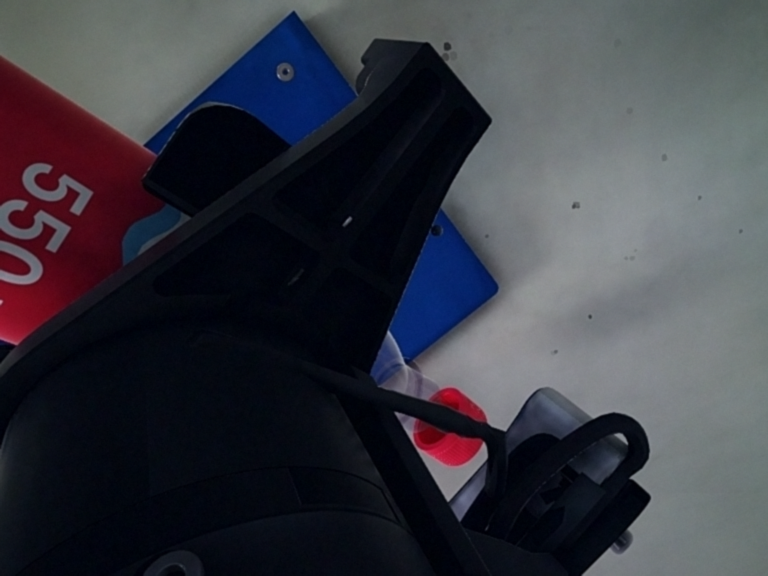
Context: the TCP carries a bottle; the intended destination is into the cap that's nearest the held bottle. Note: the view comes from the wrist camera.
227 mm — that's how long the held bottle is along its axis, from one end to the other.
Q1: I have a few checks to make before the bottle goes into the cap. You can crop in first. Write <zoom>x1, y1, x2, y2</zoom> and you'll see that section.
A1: <zoom>380, 360, 510, 490</zoom>
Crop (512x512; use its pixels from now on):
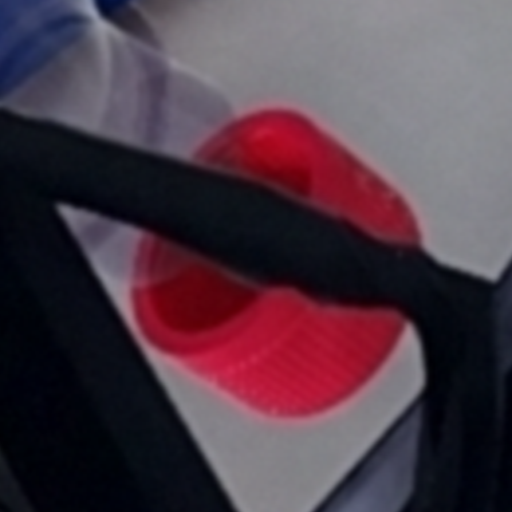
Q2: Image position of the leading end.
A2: (155, 176)
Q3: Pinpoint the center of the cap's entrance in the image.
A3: (227, 227)
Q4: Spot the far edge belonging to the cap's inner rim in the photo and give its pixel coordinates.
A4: (177, 191)
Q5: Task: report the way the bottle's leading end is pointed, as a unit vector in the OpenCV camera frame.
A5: [0.69, 0.46, 0.56]
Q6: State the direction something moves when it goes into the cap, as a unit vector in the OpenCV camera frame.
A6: [0.73, 0.59, 0.33]
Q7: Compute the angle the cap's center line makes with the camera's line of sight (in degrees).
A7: 56.3
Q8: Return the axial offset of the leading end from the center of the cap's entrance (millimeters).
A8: 11
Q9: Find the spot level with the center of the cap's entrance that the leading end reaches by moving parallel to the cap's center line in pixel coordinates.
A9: (220, 223)
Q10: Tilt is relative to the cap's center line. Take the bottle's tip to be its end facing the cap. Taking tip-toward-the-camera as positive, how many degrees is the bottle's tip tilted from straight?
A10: -14.0 degrees
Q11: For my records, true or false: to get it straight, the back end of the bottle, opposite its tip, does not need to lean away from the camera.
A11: False
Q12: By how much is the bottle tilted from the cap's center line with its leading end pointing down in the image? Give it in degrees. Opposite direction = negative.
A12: -6.9
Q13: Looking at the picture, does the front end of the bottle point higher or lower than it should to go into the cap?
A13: higher
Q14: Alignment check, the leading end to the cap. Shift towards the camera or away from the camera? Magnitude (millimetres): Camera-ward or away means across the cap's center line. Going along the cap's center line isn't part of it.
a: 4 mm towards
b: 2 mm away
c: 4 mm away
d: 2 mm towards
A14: d
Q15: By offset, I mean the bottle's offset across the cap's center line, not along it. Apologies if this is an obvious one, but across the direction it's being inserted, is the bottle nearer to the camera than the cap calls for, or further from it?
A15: further
